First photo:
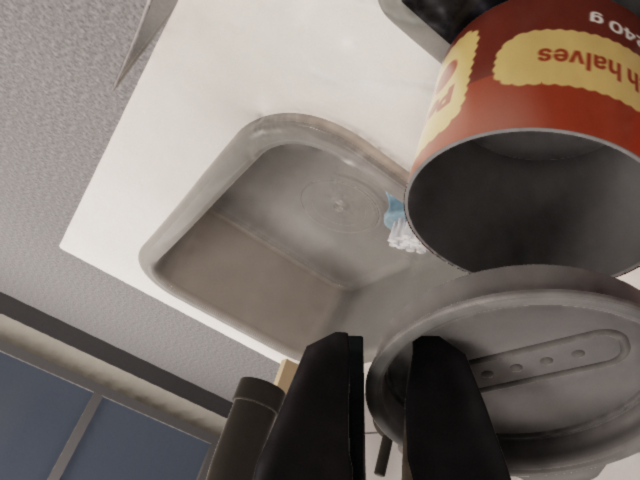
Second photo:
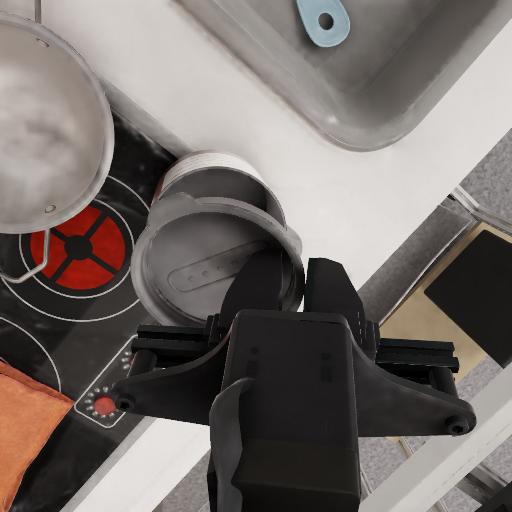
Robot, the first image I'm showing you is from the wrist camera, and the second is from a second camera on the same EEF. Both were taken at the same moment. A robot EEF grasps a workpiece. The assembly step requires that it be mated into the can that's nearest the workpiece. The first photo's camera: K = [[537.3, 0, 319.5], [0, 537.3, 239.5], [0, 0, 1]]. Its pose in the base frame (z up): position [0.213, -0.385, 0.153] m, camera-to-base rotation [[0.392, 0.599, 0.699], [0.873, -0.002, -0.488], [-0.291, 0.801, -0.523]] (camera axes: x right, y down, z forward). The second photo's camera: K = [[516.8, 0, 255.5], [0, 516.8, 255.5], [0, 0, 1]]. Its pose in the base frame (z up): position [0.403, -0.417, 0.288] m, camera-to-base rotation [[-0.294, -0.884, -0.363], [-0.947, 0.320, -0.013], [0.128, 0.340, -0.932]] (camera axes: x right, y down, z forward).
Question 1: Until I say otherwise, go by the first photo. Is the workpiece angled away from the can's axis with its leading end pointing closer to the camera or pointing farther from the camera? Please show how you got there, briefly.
If it were straight, the workpiece would be seen about 66° from end-on
It's seen about 54° from end-on
Its rear end leans 66 - 54 = 12° closer to the camera, so its leading end points farther from the camera
=> Farther
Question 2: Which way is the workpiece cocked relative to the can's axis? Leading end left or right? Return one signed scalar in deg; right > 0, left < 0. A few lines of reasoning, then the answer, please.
Leading end at (515, 362)
10 mm back along its center line: (523, 401)
If it were straight, that would be at (510, 405)
The difference has a component of 12.1 px right
At about 5.12 px/mm, that's 12.1 / 5.12 = 2.4 mm
Its rear end leans asin(2.4 / 10) = 14° that way, so its leading end points left
=> -14
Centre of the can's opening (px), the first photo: (527, 221)
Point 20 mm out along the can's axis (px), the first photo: (519, 285)
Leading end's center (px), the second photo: (220, 266)
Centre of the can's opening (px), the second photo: (217, 236)
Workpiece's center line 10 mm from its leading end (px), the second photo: (217, 281)
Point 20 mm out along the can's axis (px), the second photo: (220, 250)
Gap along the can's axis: 39.6 mm
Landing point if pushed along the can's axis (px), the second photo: (215, 235)
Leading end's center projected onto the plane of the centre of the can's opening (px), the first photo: (530, 222)
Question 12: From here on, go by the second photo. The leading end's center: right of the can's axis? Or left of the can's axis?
Left
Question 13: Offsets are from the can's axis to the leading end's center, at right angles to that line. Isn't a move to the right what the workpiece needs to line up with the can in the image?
Yes
